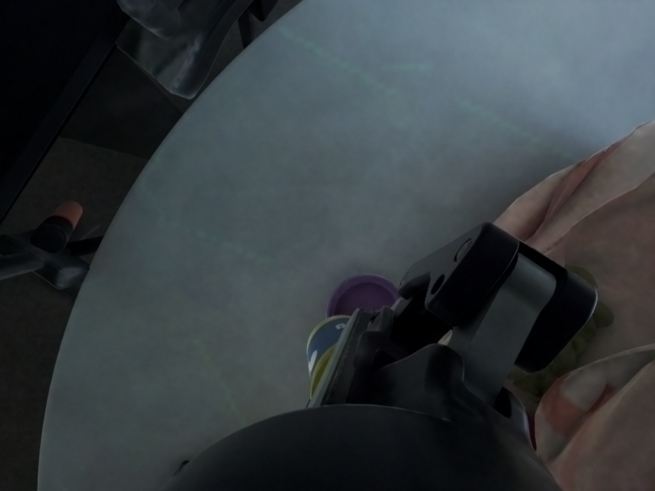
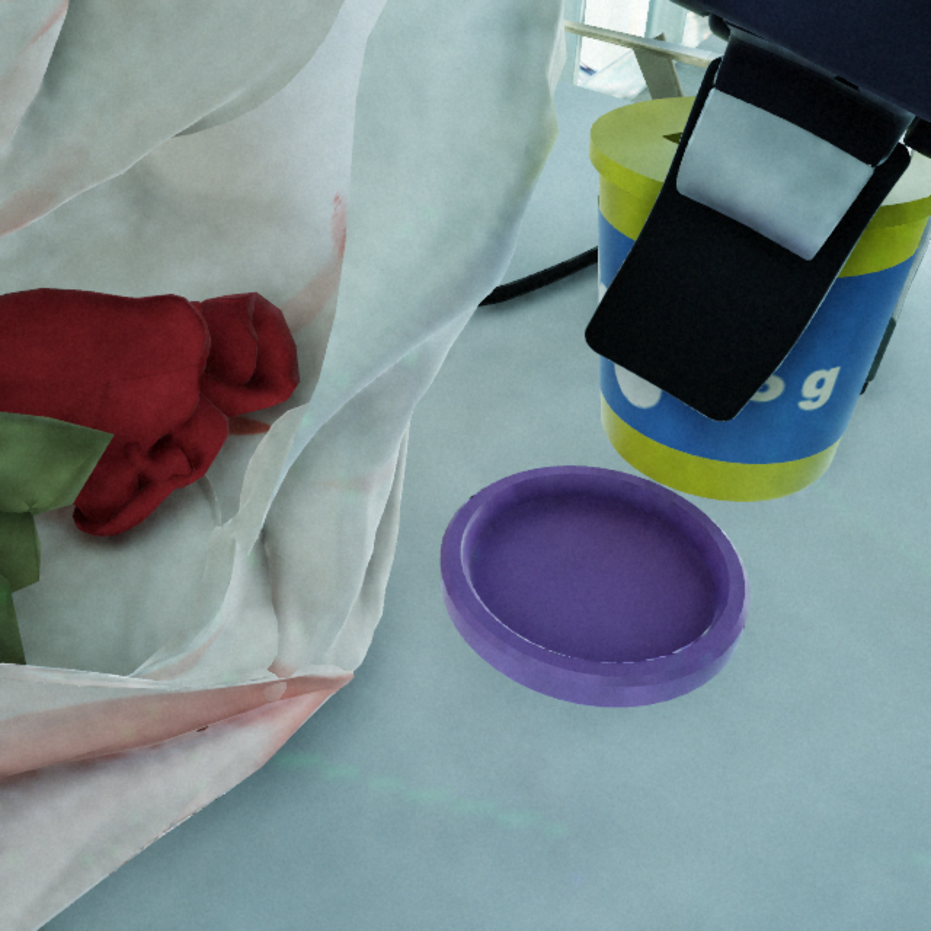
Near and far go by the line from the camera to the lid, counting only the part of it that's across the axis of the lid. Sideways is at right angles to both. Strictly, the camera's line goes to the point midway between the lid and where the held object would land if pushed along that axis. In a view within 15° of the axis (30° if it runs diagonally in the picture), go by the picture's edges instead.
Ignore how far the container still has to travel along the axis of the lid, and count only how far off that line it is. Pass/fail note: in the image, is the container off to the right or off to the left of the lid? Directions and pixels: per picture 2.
Off to the right
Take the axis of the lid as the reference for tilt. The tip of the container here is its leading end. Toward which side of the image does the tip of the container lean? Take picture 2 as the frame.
Right
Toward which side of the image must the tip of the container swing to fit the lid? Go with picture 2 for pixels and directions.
Left
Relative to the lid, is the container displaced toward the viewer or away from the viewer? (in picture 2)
Away from the viewer
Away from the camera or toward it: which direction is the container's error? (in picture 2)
Away from the camera.
